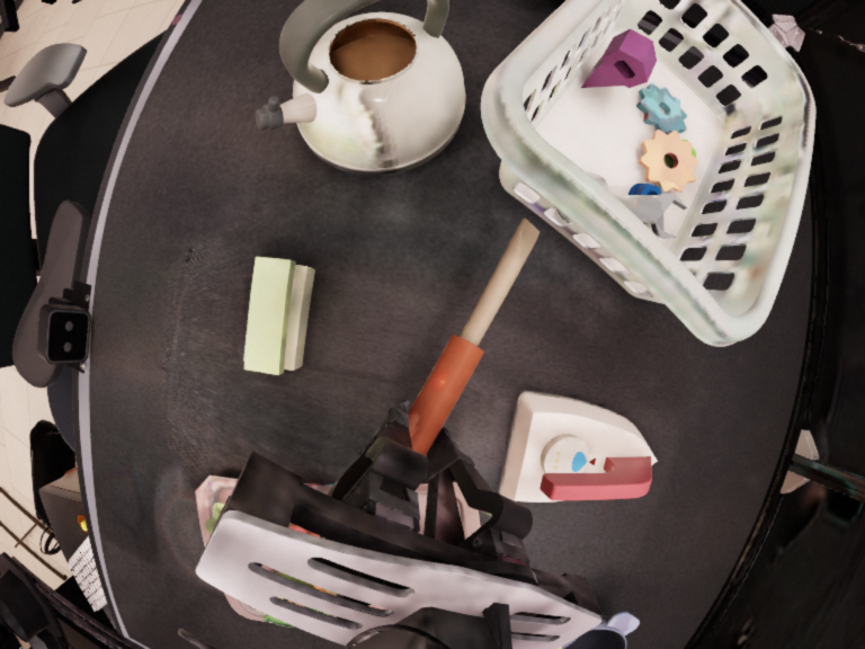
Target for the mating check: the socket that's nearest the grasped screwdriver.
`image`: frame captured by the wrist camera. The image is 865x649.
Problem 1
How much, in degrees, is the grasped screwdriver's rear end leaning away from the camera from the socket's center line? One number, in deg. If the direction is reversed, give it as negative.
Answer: -4.9

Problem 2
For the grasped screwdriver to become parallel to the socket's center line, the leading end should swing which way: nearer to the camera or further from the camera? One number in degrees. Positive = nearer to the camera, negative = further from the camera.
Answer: +4.9

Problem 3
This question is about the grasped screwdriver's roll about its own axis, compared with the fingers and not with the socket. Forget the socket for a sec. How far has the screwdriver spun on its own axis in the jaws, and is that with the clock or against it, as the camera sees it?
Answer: 10.4 degrees with the clock

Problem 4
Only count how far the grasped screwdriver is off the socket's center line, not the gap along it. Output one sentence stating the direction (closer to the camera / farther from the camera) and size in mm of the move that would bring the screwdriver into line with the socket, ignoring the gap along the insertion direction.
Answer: Move it 3.7 mm closer to the camera.

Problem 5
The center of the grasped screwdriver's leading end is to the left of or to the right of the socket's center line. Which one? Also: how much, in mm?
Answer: left, 4.0 mm

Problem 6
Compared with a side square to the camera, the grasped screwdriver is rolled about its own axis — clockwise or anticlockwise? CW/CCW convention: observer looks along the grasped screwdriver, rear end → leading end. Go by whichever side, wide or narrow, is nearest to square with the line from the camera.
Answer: clockwise
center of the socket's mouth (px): (624, 69)
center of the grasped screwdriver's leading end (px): (531, 224)
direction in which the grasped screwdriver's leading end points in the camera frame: [0.49, -0.87, 0.08]
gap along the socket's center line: 148.6 mm
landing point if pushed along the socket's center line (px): (618, 69)
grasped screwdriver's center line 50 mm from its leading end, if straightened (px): (488, 298)
